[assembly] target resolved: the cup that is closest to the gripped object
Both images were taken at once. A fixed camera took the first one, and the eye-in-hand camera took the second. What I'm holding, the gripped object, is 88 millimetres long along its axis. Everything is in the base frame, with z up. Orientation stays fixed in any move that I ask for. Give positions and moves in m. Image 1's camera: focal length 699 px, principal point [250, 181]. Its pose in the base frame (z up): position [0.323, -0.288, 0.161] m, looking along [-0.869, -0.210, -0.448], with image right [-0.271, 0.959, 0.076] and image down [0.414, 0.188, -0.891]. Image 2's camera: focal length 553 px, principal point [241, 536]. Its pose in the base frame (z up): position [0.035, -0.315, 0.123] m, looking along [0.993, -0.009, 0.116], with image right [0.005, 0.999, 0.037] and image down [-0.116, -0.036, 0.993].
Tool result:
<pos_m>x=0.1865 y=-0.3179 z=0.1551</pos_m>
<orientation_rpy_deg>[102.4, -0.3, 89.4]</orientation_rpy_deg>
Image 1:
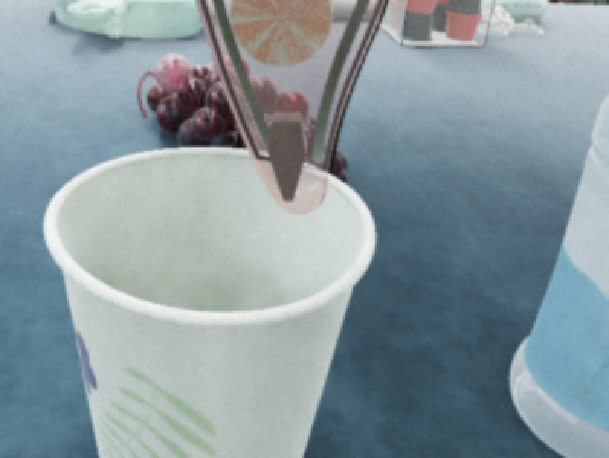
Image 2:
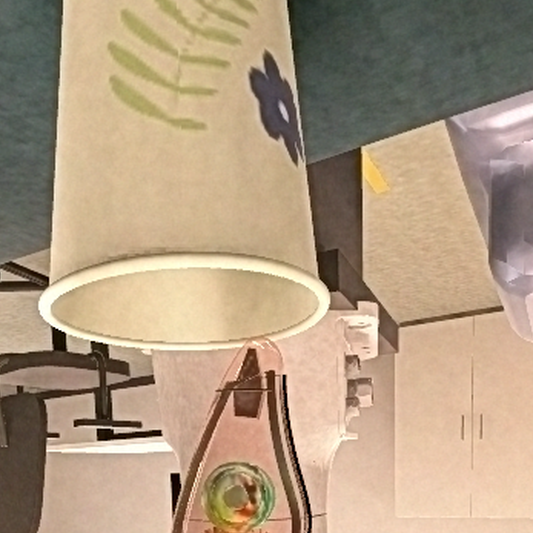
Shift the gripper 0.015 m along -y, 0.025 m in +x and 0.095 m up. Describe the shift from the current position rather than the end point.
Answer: x=0.0250 y=-0.0150 z=0.0950
